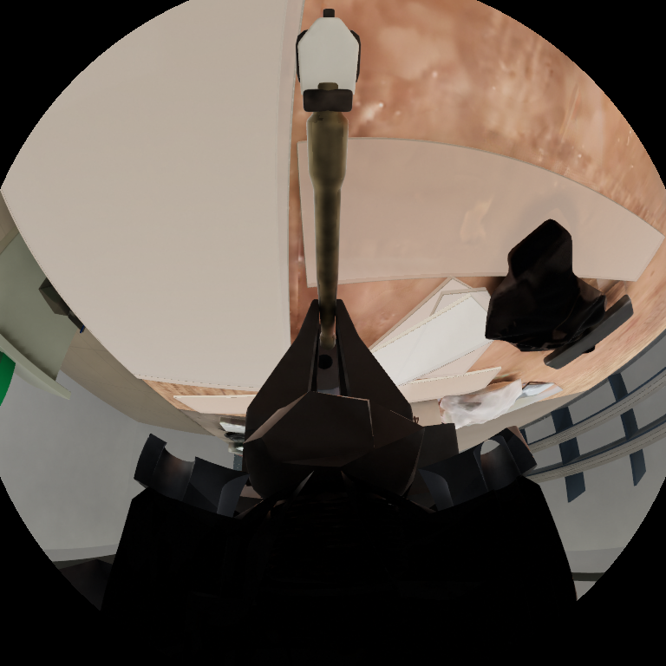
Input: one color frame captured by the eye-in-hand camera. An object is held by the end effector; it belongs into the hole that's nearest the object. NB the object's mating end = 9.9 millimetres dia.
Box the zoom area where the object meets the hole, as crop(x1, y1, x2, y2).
crop(270, 290, 370, 390)
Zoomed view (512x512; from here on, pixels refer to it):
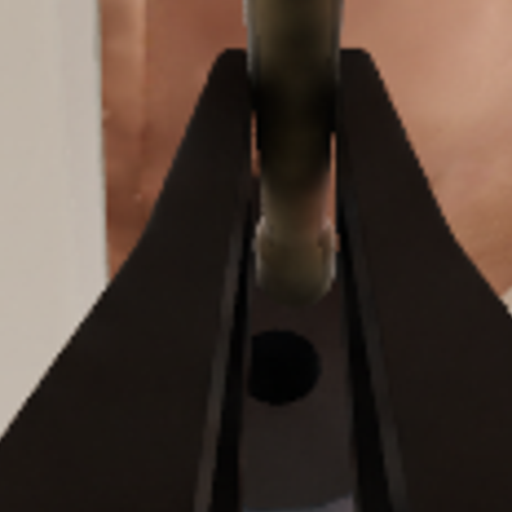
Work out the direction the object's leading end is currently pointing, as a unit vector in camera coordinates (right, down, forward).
[-0.02, 0.51, 0.86]
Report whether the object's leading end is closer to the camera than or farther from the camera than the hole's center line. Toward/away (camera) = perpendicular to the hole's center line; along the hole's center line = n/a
Farther
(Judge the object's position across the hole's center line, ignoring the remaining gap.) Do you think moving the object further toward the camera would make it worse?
No
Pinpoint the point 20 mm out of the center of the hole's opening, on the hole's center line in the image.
(277,293)
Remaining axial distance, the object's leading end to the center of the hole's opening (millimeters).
20 mm
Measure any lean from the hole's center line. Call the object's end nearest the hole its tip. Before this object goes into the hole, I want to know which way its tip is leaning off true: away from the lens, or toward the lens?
Away from the lens
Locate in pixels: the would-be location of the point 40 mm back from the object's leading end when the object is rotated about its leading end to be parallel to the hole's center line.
(299,72)
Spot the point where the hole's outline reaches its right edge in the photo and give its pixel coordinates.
(321,366)
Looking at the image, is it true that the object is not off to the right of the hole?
No
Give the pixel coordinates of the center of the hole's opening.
(278,366)
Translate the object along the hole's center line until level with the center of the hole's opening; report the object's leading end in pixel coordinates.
(293,350)
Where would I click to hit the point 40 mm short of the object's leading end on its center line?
(294,93)
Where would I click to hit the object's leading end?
(295,276)
